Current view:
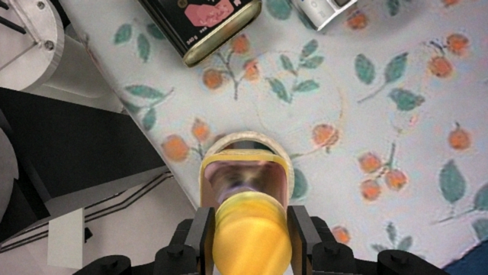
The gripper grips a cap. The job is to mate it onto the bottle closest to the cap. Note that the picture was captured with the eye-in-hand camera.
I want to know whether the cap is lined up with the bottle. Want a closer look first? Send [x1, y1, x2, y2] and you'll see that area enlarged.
[160, 130, 290, 260]
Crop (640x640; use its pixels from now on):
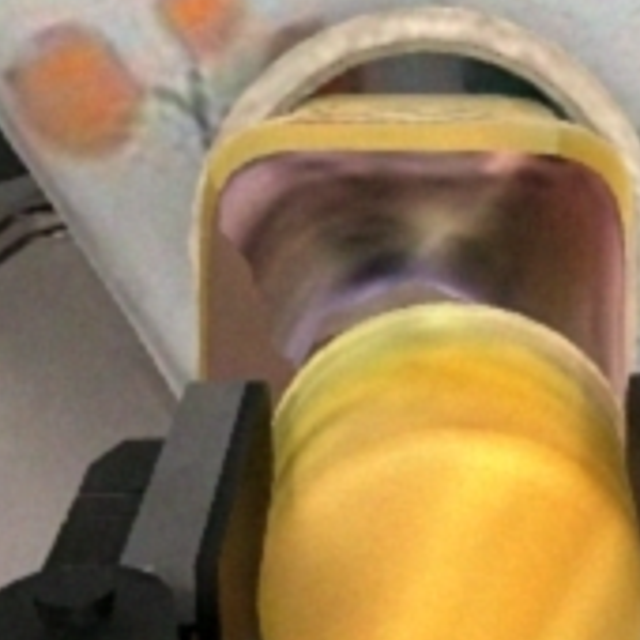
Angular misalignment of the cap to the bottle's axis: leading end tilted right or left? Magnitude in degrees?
left, 1°
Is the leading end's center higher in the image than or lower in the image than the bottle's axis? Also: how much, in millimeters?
0 mm
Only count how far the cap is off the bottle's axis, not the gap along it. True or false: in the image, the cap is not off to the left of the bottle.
True
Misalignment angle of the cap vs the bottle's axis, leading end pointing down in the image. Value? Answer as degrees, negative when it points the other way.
-17
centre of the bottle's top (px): (410, 446)
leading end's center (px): (449, 469)
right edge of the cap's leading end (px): (633, 468)
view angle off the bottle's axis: 12°
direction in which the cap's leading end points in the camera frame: [0.00, -0.28, 0.96]
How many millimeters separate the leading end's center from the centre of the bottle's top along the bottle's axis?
Can't tell exactly from nearly end-on: roughly 0 to 15 mm. A side view would settle it.
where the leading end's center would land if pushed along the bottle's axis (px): (448, 446)
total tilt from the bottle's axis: 17°
